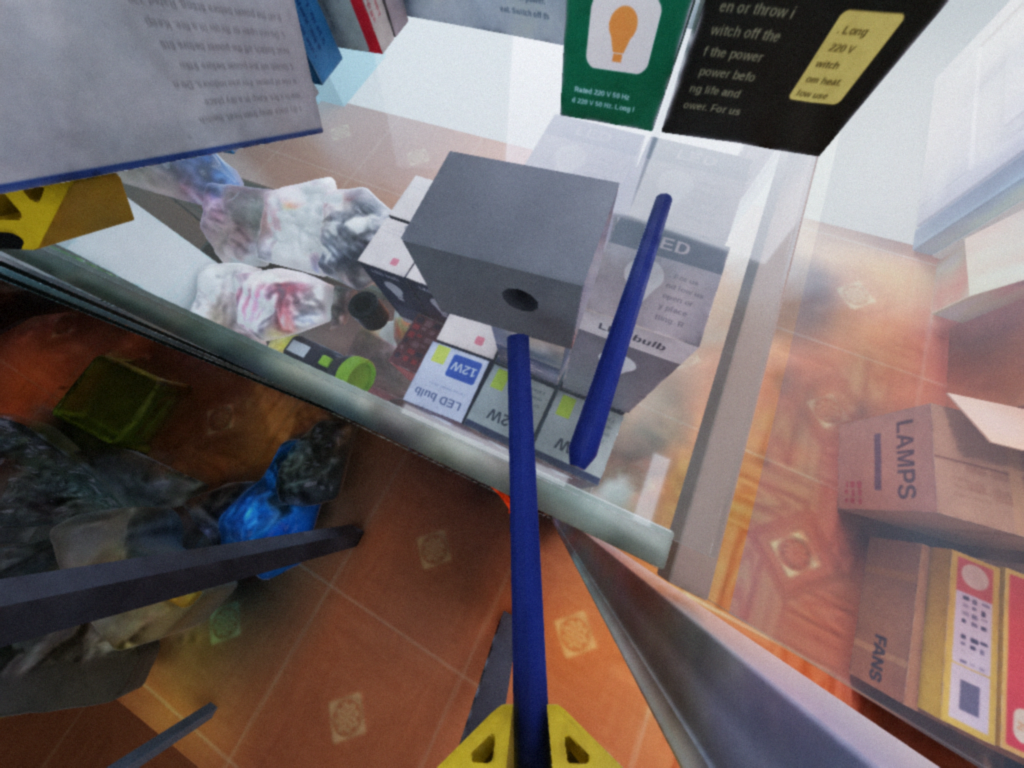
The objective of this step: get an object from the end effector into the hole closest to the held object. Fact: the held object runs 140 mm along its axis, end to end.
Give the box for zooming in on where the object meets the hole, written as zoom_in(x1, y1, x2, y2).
zoom_in(430, 260, 610, 440)
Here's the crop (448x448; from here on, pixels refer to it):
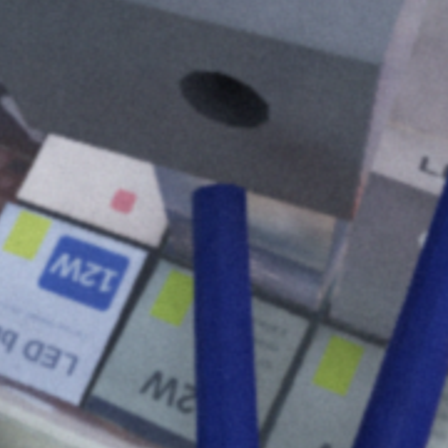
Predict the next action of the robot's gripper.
Swing the object's back end 22° left, pivoting on its leading end. Move the object 4.4 mm left. Then slide it straight in.
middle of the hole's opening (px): (224, 100)
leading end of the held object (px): (219, 193)
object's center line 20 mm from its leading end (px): (224, 330)
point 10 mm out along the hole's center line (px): (200, 158)
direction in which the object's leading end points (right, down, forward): [-0.03, -0.98, 0.21]
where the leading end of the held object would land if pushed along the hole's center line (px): (250, 115)
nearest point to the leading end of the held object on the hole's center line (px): (191, 178)
